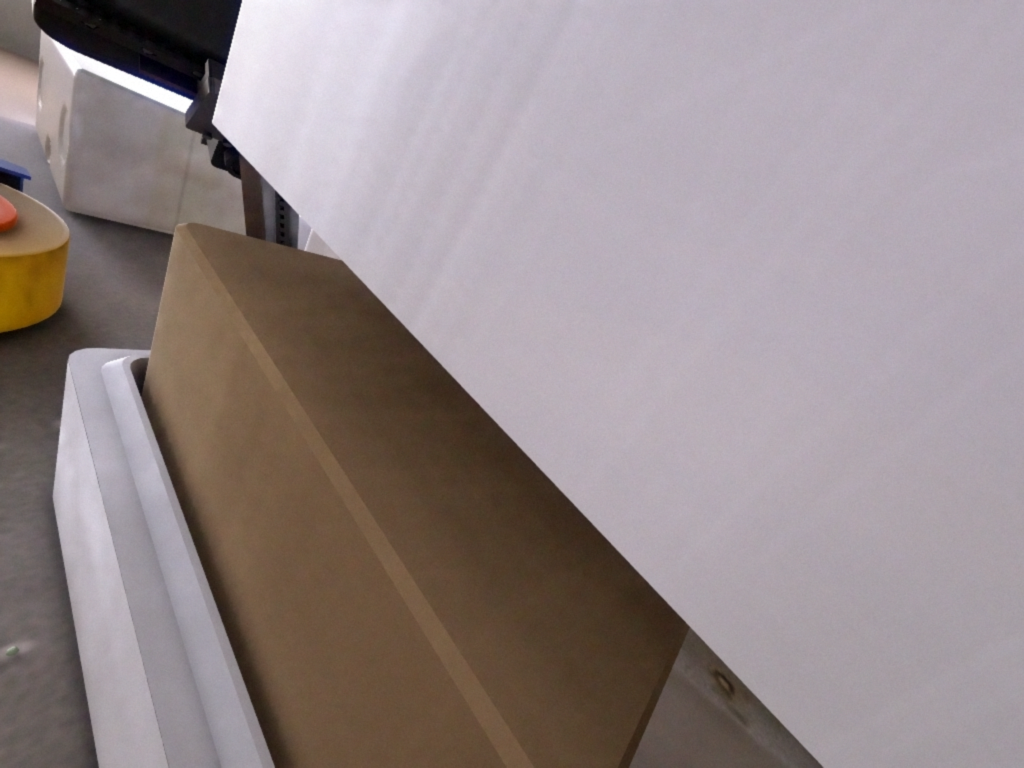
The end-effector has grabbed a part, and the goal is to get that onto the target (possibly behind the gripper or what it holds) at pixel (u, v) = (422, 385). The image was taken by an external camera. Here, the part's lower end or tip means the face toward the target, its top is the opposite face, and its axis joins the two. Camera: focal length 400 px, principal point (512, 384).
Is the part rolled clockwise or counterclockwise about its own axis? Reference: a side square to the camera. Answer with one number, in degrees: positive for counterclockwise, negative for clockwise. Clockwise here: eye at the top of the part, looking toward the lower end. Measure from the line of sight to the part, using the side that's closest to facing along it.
-26
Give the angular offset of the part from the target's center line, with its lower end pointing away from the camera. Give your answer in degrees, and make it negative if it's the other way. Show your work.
If it were straight, the part would be seen about 77° from end-on
It's seen about 78° from end-on
Its top leans 78 - 77 = 1° away from the camera, so its lower end points towards the camera
Answer: -1
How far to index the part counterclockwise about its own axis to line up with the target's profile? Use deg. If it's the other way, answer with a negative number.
0
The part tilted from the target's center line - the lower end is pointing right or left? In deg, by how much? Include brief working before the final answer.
Lower end at (559, 346)
50 mm back along its center line: (670, 181)
If it were straight, that would be at (668, 179)
The difference has a component of 3.6 px right
At about 4.01 px/mm, that's 3.6 / 4.01 = 0.9 mm
Its top leans asin(0.9 / 50) = 1° that way, so its lower end points left
Answer: Left, 1°
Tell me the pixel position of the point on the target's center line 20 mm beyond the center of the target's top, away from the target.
(451, 331)
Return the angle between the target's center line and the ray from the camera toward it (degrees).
62°
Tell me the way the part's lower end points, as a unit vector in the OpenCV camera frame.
[-0.51, 0.79, 0.34]
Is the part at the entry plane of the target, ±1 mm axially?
No
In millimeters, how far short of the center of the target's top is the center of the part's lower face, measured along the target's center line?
31.7 mm
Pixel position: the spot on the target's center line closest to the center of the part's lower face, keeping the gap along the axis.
(469, 296)
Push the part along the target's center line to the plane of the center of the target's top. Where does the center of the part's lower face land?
(506, 428)
